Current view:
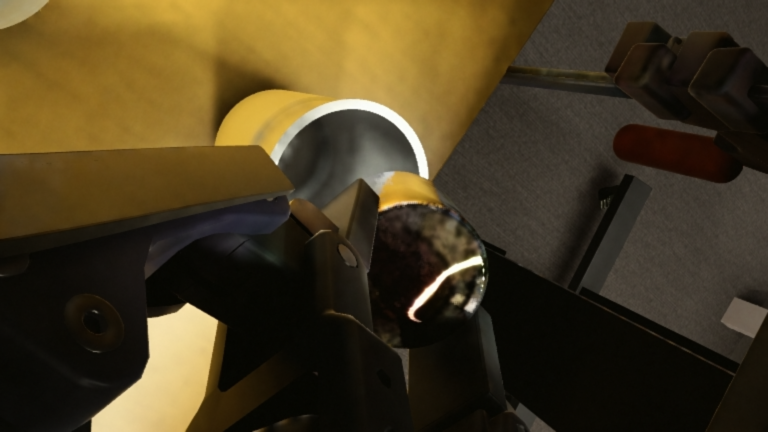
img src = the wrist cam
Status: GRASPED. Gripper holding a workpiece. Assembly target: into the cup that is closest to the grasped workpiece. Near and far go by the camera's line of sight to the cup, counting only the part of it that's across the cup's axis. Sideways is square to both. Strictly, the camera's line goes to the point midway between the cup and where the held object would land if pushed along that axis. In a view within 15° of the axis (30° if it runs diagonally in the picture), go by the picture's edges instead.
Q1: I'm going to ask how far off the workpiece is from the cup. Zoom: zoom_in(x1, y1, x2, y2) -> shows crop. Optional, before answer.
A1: zoom_in(190, 0, 600, 410)
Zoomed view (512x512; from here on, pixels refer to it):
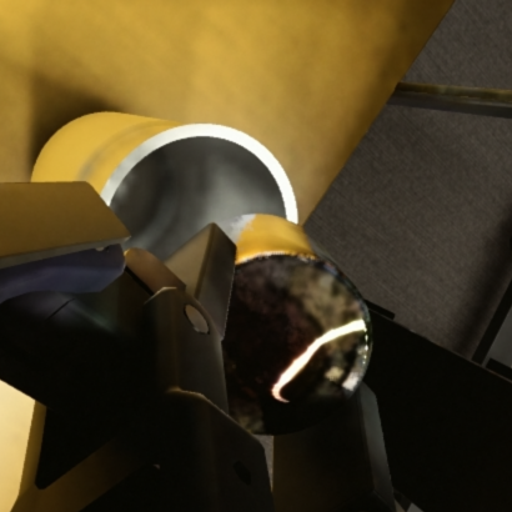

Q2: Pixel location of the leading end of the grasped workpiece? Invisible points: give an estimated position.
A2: (253, 295)

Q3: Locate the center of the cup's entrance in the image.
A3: (198, 237)

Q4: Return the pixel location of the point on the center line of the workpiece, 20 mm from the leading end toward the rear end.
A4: (267, 330)

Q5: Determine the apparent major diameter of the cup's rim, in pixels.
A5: 201

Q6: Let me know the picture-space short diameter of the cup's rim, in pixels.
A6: 179

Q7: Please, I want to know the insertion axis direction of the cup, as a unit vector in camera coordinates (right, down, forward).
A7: [-0.44, -0.24, 0.86]

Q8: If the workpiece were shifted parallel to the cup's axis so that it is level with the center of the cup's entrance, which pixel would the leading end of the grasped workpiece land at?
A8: (194, 259)

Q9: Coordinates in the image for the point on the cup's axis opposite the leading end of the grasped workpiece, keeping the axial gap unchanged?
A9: (259, 268)

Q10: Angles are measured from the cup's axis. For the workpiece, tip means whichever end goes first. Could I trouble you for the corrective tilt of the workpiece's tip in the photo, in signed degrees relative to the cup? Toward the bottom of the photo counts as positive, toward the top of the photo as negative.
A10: +13°

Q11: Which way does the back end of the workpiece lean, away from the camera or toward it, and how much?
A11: Toward the camera, 15 degrees.

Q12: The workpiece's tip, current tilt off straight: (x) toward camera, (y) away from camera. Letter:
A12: y
